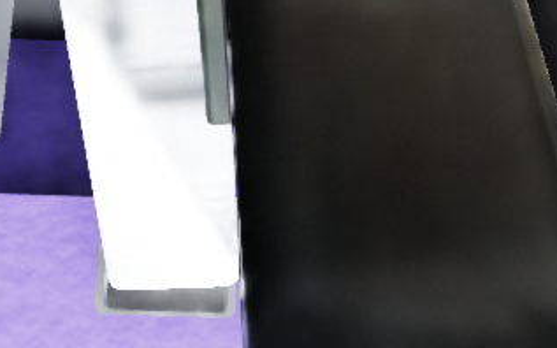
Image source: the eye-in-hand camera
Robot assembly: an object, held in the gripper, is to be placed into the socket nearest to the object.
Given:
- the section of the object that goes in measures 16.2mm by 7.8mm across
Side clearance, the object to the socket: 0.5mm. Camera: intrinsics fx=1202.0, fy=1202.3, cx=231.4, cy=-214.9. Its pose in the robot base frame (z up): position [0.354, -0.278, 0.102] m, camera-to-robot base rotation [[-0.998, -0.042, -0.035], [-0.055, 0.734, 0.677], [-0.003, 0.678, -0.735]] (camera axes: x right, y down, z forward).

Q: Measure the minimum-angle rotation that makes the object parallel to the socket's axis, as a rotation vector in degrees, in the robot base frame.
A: [-17, -1, -5]
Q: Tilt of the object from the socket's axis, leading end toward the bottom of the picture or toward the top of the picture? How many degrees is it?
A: down, 17°
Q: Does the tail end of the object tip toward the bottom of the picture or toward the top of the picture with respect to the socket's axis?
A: up
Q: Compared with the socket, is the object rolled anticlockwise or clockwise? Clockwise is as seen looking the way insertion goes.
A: anticlockwise
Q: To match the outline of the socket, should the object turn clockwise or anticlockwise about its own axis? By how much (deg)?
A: clockwise, 5°
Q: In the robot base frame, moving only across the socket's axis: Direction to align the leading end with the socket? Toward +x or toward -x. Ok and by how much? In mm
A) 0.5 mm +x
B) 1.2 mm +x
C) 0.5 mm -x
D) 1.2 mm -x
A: B
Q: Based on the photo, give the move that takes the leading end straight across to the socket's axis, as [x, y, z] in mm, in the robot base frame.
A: [1.2, -0.4, -1.8]
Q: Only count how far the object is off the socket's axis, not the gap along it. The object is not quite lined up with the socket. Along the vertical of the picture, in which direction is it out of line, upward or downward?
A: Downward
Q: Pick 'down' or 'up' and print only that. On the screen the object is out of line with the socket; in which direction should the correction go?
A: up
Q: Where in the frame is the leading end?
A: (176, 263)
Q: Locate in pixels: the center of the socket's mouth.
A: (166, 277)
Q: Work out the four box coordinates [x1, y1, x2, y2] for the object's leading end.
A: [115, 230, 239, 297]
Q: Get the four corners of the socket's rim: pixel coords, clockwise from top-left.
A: (107, 242), (229, 246), (227, 313), (102, 309)
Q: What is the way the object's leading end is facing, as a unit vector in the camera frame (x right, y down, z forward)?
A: [0.03, 0.78, 0.63]
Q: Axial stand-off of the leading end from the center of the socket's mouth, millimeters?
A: Can't tell exactly when looking along the axis: probably 0 to 19 mm. A look from the side would help.
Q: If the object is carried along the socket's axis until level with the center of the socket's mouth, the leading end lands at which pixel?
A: (174, 292)
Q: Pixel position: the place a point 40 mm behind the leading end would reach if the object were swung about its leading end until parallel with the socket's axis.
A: (182, 169)
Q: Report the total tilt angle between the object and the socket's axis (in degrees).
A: 17°
